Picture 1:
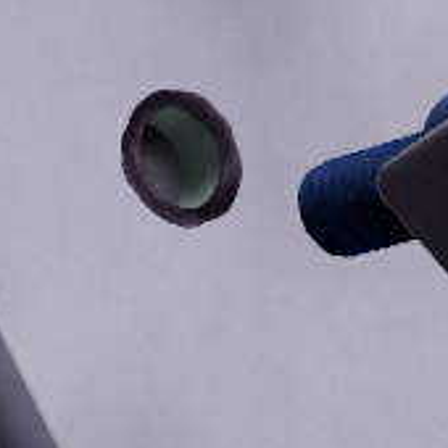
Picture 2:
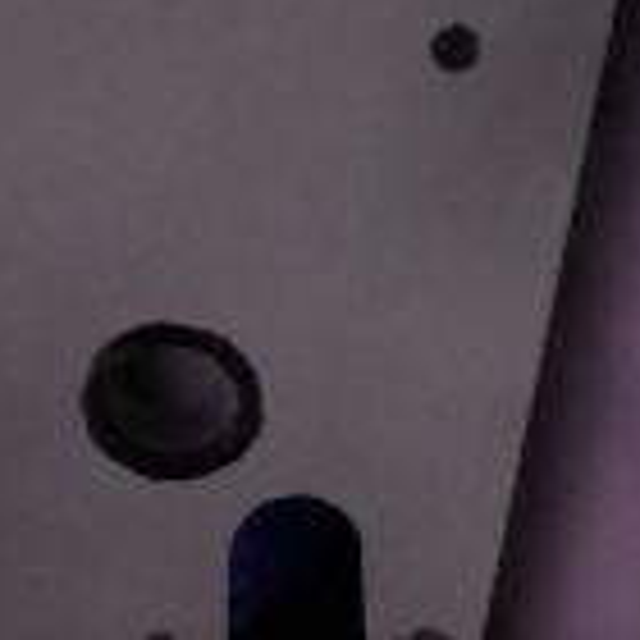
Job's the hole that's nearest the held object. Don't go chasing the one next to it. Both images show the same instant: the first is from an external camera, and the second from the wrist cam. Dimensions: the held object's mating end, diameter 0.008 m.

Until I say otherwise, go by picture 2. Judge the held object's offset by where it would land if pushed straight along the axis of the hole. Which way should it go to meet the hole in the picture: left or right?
Left

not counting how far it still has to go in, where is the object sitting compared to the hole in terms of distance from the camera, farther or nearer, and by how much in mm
nearer, 5.7 mm

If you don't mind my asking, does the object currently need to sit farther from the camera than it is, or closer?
farther
